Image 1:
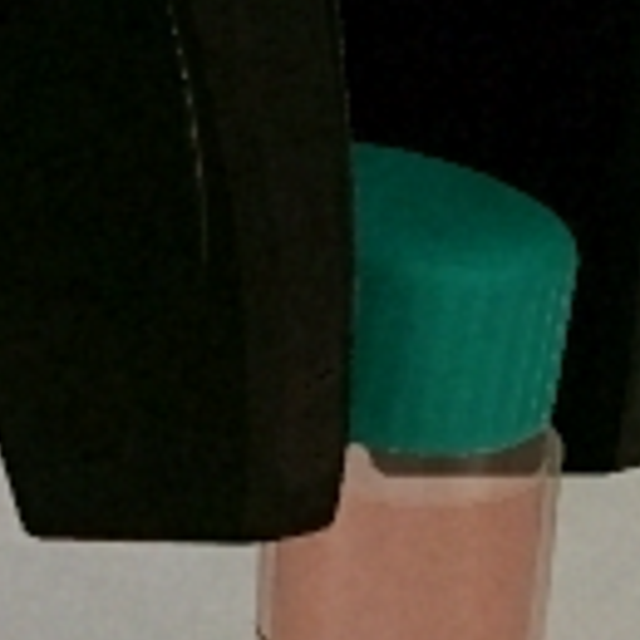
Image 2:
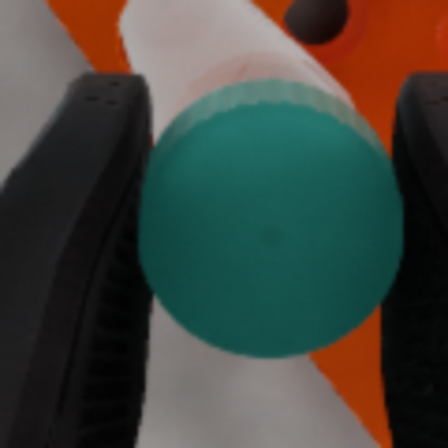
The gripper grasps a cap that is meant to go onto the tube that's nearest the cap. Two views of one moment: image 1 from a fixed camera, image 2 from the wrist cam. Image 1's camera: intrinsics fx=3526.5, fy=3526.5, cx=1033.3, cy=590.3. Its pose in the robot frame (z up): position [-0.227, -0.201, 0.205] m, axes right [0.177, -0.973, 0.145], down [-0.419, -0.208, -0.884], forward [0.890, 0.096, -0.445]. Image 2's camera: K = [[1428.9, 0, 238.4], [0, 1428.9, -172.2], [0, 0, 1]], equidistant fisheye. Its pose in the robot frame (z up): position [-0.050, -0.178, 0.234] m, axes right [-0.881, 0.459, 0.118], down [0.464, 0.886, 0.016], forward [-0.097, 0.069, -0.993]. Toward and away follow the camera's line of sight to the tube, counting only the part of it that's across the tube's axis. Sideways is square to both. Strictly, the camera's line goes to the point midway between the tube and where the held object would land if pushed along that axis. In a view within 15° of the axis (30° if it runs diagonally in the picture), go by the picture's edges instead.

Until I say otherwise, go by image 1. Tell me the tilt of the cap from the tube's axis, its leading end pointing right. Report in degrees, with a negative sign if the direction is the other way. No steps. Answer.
-7
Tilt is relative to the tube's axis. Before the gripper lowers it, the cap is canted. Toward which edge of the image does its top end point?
Right
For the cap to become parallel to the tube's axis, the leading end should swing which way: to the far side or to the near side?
Far side
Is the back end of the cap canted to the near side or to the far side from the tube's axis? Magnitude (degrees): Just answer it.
2° to the far side
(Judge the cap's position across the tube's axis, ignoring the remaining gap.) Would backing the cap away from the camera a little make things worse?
Yes
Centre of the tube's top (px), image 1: (414, 437)
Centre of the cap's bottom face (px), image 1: (367, 375)
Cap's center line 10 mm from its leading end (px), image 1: (401, 212)
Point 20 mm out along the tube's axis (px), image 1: (438, 105)
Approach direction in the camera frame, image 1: [-0.15, 0.88, 0.45]
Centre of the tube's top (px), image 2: (264, 151)
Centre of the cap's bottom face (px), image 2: (268, 205)
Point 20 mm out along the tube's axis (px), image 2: (303, 219)
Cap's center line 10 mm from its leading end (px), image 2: (270, 234)
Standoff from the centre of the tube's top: 2.4 mm
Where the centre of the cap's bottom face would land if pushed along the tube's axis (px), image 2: (264, 197)
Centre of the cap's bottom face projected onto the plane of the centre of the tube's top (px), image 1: (365, 413)
